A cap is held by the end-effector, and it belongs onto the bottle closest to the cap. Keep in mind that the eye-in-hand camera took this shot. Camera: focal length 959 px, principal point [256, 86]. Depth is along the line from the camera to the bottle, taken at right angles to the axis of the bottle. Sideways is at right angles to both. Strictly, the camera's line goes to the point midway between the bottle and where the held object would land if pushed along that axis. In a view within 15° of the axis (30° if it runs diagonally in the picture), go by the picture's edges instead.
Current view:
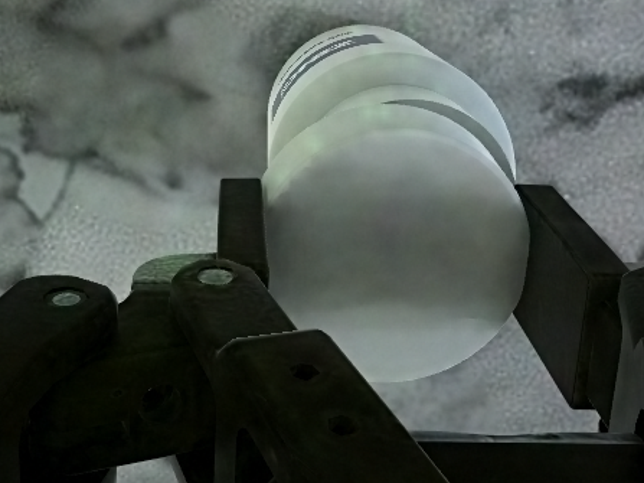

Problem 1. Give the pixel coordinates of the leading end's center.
[379, 228]

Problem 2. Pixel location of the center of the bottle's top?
[408, 206]

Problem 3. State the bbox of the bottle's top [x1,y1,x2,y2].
[299, 99, 517, 308]

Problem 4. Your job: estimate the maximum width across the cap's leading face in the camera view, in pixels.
263

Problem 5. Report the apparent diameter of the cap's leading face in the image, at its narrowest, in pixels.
237

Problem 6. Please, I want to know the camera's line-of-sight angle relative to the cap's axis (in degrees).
26.4

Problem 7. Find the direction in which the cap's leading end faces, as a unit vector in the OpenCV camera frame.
[-0.04, -0.28, 0.96]

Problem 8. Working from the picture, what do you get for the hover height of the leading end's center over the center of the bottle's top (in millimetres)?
8

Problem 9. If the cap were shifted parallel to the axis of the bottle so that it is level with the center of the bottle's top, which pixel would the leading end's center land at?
[374, 215]

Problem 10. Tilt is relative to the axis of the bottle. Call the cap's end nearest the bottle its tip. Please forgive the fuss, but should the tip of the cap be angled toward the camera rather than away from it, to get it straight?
No

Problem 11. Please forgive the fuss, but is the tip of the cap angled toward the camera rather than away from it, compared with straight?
Yes
